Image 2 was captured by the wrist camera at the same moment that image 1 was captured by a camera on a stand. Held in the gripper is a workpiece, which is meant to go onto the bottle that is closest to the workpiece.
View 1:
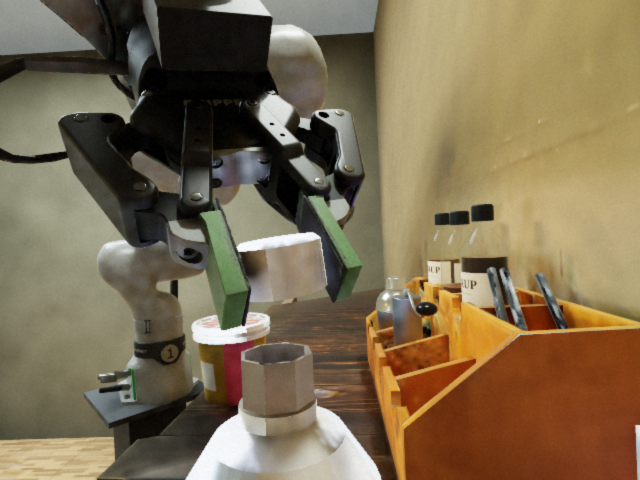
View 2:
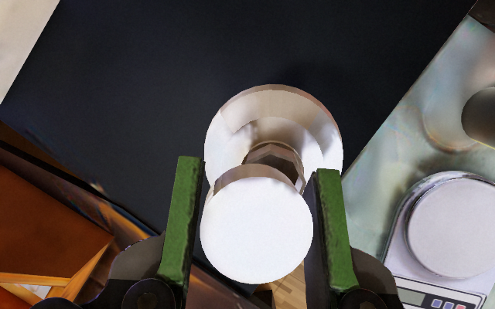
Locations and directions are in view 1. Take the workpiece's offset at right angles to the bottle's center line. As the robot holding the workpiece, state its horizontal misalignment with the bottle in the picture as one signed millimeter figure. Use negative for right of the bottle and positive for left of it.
-4 mm

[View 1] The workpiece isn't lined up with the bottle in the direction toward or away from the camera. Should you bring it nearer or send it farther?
Nearer

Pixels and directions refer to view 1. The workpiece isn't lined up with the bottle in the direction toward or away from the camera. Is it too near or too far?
Too far

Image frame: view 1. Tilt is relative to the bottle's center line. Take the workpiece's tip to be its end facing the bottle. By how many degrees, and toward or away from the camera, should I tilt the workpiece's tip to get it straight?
3 degrees, toward the camera.

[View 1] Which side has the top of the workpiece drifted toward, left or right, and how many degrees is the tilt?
Left, 6°

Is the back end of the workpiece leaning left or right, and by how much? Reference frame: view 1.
Left, 6°

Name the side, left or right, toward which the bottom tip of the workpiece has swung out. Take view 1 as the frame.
right
